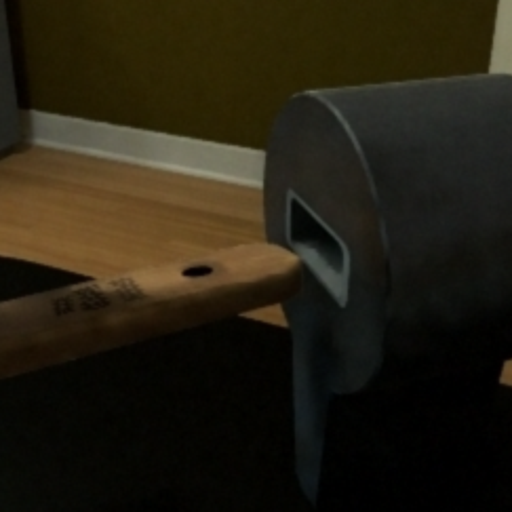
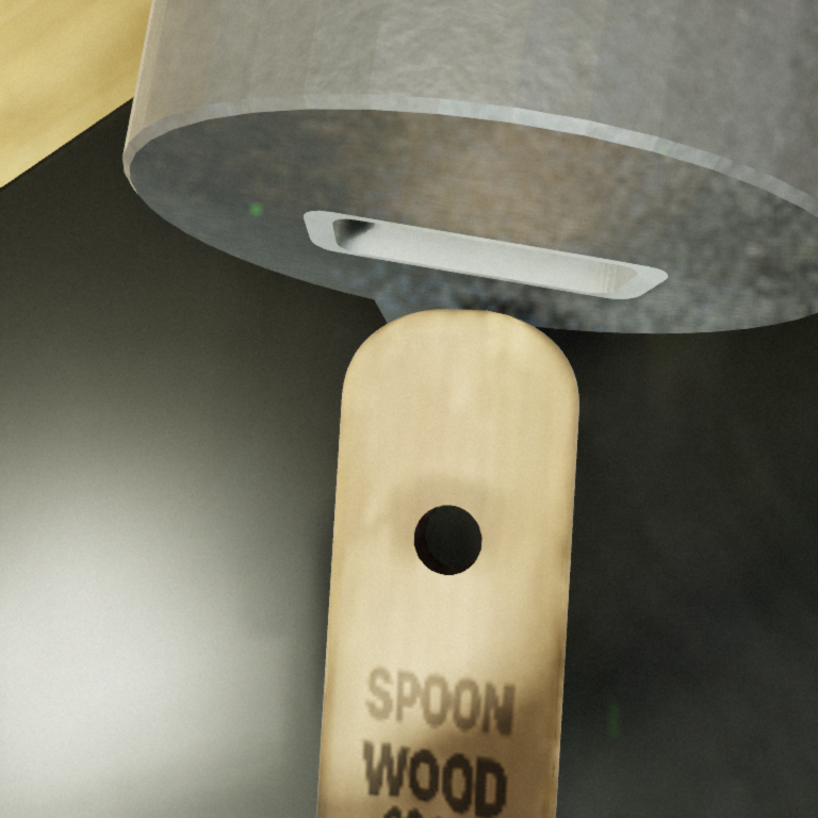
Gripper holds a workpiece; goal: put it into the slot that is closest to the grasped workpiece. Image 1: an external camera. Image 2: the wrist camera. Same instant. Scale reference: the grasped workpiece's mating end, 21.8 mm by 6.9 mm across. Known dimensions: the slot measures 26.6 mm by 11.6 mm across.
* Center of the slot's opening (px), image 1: (314, 244)
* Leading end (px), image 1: (293, 264)
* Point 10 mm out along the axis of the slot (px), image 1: (269, 251)
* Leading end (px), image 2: (465, 312)
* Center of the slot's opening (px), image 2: (480, 258)
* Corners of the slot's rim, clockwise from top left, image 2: (330, 215), (645, 269), (608, 295), (337, 249)
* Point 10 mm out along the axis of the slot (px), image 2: (462, 368)
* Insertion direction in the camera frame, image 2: [0.16, -0.98, 0.06]
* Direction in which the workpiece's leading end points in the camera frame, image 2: [0.06, -1.00, 0.05]
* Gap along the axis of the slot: 4.3 mm
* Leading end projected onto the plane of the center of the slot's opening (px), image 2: (472, 268)
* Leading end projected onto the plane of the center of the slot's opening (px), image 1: (313, 261)
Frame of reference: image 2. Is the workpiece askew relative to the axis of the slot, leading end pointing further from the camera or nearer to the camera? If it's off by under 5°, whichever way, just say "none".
none
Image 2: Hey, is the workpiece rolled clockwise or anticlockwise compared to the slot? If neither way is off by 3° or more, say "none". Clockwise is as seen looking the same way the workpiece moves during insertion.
Anticlockwise
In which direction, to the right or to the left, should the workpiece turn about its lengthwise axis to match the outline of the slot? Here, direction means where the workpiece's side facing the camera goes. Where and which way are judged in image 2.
Right
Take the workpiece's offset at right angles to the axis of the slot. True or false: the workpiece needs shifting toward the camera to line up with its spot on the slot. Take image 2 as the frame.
True
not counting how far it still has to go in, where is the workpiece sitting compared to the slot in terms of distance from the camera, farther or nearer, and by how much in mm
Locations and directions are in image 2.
farther, 4.0 mm
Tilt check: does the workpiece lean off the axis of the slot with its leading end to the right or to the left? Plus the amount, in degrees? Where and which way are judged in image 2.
6° left
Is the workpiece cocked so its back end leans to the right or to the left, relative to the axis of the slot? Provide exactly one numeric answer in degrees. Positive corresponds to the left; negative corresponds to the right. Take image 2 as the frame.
-6
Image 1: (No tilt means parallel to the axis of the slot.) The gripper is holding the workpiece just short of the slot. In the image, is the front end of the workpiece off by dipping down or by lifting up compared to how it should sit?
up
